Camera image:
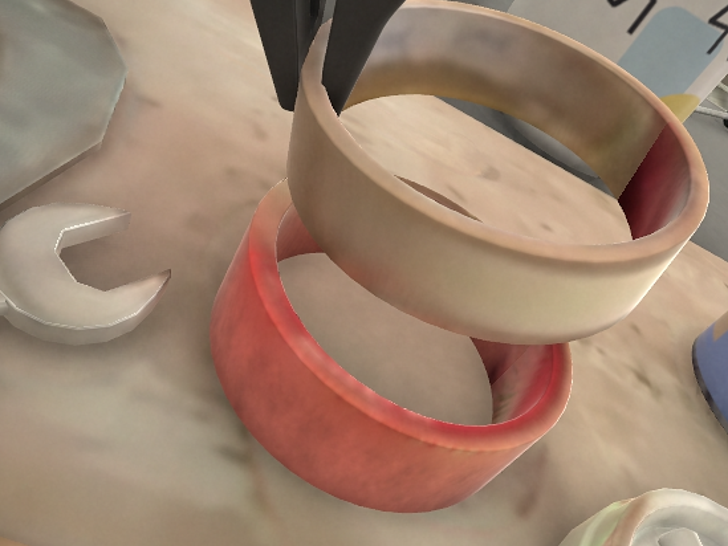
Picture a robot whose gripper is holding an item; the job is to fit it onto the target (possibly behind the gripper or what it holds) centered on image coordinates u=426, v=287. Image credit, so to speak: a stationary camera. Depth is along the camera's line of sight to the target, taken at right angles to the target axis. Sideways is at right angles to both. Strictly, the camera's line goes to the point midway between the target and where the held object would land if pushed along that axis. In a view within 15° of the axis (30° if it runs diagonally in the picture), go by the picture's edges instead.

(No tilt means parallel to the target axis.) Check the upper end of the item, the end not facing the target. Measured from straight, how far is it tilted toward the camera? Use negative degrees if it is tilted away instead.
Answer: 10°
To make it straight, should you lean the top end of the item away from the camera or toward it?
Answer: away
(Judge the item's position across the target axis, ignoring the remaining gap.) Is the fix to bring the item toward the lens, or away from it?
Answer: Toward the lens, 18 mm.
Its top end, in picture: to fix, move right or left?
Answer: right
